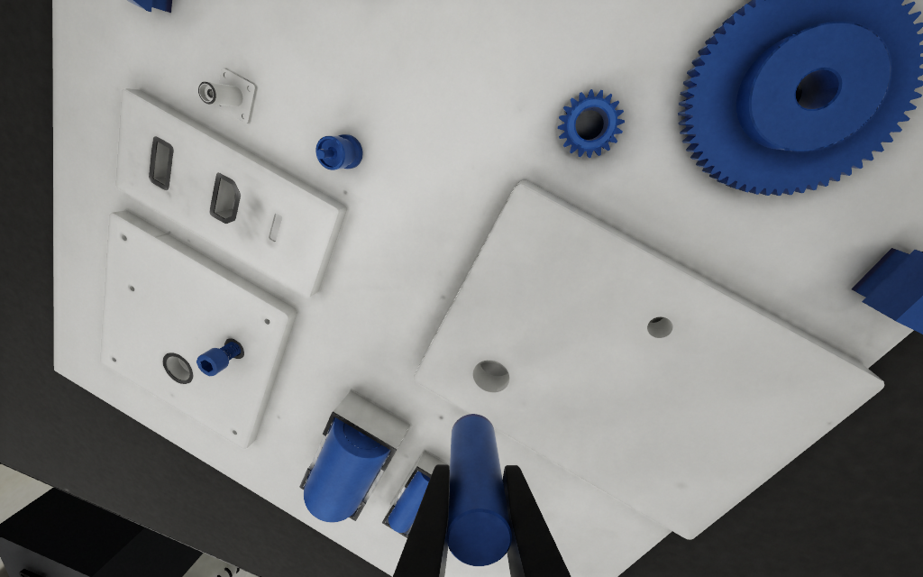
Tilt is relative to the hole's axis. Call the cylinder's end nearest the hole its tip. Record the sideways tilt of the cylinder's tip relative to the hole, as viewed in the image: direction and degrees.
Left, 11°

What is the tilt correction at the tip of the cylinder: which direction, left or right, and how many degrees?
Right, 11°

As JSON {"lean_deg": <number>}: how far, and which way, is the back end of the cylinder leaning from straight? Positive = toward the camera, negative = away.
{"lean_deg": 16}

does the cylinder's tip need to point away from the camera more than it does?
no

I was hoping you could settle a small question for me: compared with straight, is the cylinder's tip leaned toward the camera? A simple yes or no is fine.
No
